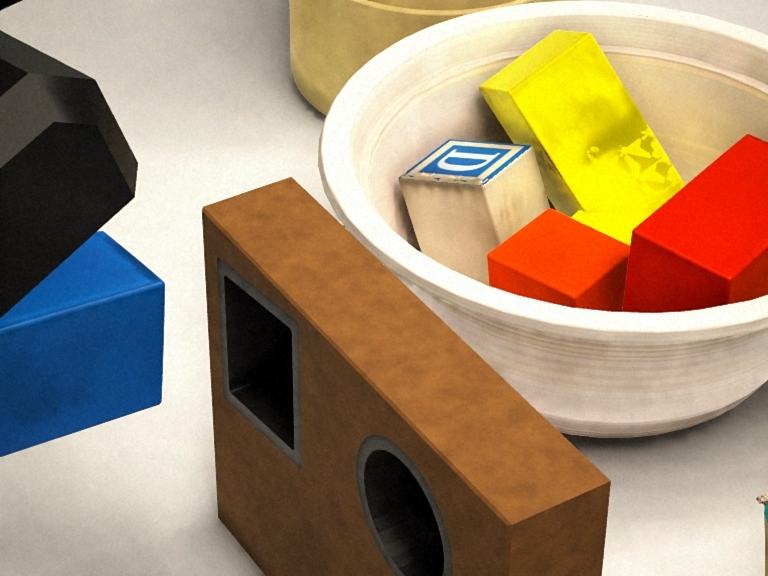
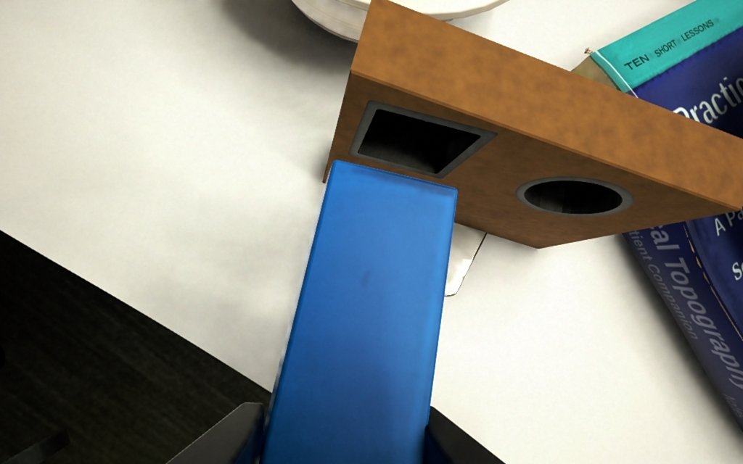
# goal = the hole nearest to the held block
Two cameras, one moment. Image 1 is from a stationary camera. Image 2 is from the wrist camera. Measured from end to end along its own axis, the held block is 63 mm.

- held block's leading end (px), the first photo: (135, 315)
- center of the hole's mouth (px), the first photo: (259, 362)
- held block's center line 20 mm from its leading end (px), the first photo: (51, 341)
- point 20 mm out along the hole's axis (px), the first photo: (179, 392)
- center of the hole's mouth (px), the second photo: (411, 145)
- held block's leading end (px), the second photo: (378, 194)
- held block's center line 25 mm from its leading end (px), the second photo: (359, 287)
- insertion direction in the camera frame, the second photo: [0.24, -0.95, 0.21]
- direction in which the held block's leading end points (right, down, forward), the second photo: [0.19, -0.94, 0.29]
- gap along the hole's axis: 25.3 mm
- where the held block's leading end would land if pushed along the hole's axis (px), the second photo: (400, 111)
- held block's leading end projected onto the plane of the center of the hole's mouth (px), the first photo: (237, 279)

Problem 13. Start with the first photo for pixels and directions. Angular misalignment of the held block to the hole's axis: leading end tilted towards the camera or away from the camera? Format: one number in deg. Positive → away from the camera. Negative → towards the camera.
4.7

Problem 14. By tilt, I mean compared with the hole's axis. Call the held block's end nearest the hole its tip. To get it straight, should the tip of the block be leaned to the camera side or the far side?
Lean it 4.7° to the camera side.

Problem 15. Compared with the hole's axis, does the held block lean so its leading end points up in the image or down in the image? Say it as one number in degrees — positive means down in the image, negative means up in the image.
2.4

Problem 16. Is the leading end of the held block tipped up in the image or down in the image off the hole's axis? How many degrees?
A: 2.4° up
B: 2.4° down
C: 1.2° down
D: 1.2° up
B

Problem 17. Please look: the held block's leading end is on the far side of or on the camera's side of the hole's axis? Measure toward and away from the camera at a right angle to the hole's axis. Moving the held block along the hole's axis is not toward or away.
camera's side

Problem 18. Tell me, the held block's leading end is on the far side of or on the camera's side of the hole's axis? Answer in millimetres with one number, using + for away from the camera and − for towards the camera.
-4.9

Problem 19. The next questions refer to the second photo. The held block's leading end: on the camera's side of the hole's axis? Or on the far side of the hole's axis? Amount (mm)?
18.8 mm to the camera's side

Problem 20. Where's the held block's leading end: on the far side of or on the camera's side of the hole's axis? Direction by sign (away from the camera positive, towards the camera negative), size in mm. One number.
-18.8
